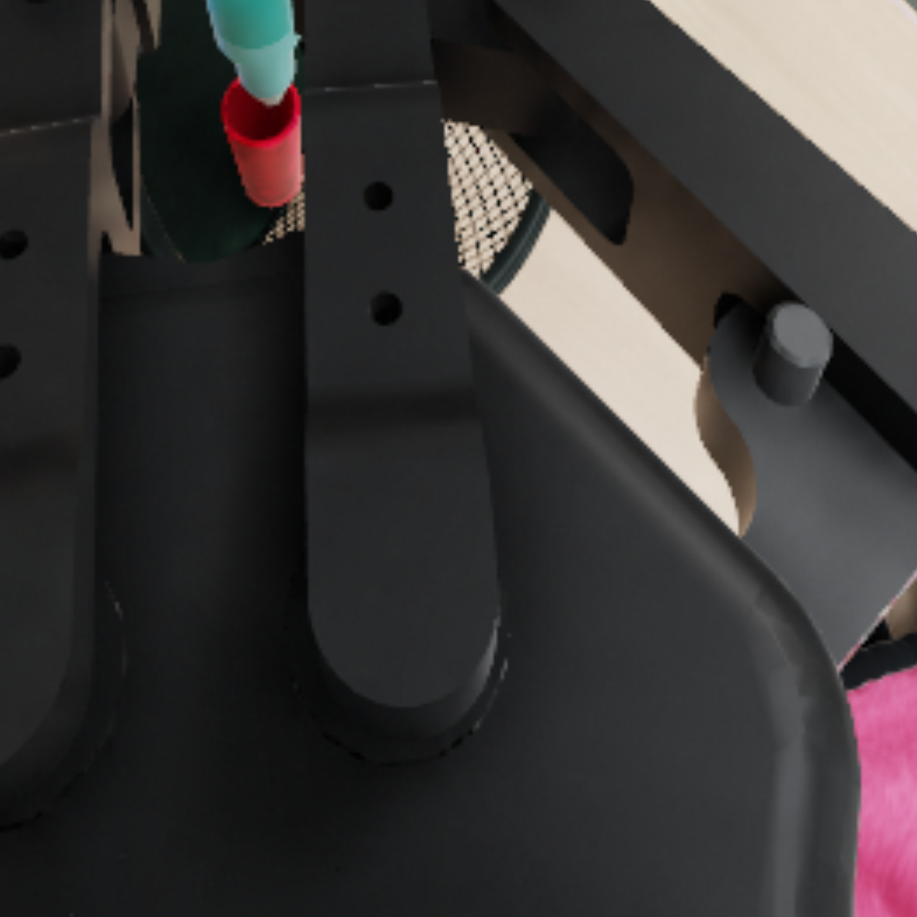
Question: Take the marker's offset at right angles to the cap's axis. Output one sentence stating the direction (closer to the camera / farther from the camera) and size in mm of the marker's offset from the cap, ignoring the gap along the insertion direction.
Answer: The marker is 2 mm closer to the camera.
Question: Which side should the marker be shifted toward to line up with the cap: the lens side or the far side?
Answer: the far side
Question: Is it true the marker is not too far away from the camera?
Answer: Yes
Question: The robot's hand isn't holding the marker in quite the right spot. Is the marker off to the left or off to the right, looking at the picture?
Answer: It's off to the right.
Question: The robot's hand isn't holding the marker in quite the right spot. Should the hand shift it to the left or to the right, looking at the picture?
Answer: It should shift it to the left.
